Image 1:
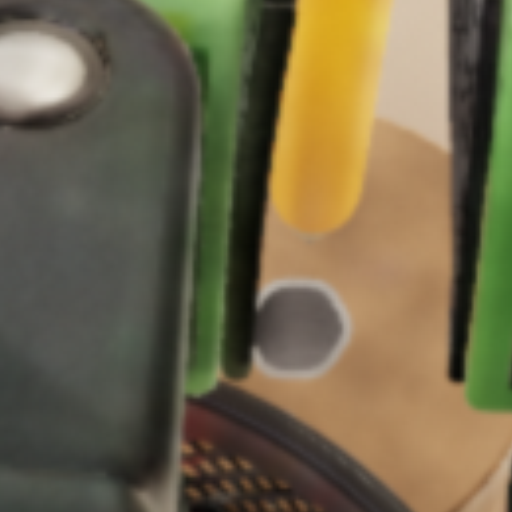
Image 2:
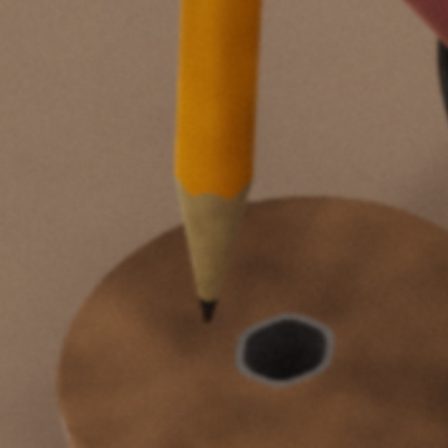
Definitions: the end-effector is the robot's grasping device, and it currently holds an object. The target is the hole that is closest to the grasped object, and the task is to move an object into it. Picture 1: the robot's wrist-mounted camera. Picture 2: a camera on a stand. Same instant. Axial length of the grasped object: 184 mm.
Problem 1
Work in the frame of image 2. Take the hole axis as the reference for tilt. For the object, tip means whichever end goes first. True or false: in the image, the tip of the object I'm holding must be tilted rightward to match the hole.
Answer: True
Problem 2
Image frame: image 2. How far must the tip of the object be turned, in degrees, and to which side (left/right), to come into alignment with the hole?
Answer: 10 degrees, right
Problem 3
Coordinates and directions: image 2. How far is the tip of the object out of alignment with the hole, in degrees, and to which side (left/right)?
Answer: 10 degrees, left
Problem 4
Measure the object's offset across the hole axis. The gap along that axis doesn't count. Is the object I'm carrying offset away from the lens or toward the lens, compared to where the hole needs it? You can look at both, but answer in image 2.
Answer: It's offset away from the lens.
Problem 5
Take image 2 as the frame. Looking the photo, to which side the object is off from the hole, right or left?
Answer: Left
